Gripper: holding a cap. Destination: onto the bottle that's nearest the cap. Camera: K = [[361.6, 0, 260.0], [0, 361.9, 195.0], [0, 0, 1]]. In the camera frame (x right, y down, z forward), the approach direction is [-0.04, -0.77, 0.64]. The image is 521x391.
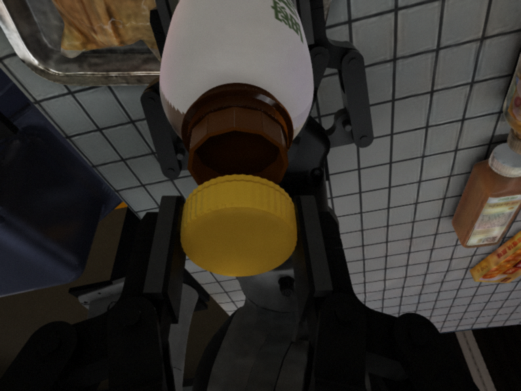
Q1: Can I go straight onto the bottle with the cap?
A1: Not yet. Tilt the cap's rear end 6 degrees away from the viewer, pivoting on its leading end. Shift the cap 15.9 mm toward the viewer. Then slide it straight on.
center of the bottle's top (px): [238, 166]
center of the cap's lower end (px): [239, 215]
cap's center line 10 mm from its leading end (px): [239, 237]
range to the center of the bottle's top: 12.3 cm
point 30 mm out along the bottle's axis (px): [238, 242]
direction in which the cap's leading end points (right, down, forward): [-0.04, -0.70, 0.71]
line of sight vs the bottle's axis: 46 degrees
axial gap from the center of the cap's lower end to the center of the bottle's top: 8.8 mm
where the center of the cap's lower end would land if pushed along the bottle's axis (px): [239, 196]
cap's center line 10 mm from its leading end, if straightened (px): [239, 239]
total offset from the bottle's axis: 15.9 mm
